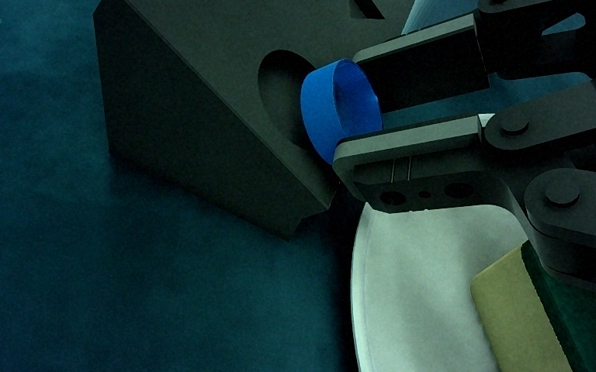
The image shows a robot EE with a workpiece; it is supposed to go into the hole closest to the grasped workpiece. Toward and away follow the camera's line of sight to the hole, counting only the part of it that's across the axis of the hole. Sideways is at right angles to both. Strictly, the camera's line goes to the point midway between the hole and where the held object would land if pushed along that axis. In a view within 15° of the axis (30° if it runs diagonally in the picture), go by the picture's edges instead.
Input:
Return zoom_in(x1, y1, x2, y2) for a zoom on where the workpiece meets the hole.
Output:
zoom_in(200, 0, 430, 230)
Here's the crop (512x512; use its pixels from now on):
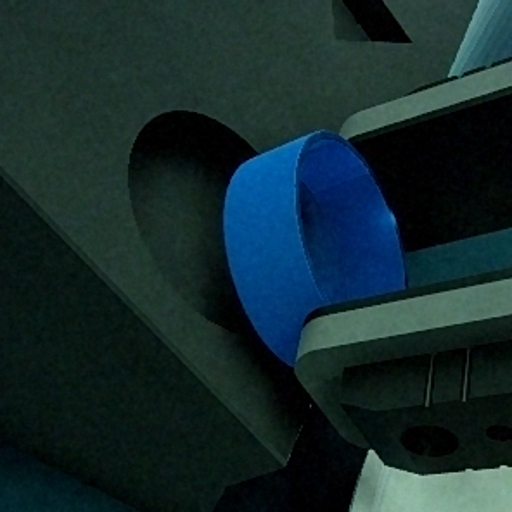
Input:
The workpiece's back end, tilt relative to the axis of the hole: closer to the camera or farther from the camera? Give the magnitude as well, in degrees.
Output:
6.2° farther
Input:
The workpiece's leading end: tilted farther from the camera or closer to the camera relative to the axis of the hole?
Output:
closer
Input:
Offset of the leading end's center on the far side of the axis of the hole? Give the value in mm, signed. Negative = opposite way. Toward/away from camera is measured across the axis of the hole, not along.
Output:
3
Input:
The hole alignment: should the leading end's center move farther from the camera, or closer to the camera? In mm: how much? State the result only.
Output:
3 mm closer
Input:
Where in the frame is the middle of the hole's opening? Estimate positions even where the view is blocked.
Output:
(224, 221)
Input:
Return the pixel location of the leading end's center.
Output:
(287, 265)
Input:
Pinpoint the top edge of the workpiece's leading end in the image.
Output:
(247, 160)
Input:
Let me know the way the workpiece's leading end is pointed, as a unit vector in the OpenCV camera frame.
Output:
[-0.80, 0.19, 0.57]
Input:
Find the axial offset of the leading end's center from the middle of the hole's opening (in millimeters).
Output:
4
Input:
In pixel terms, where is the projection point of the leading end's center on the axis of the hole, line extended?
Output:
(243, 209)
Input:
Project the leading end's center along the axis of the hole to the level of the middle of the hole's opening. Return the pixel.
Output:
(268, 275)
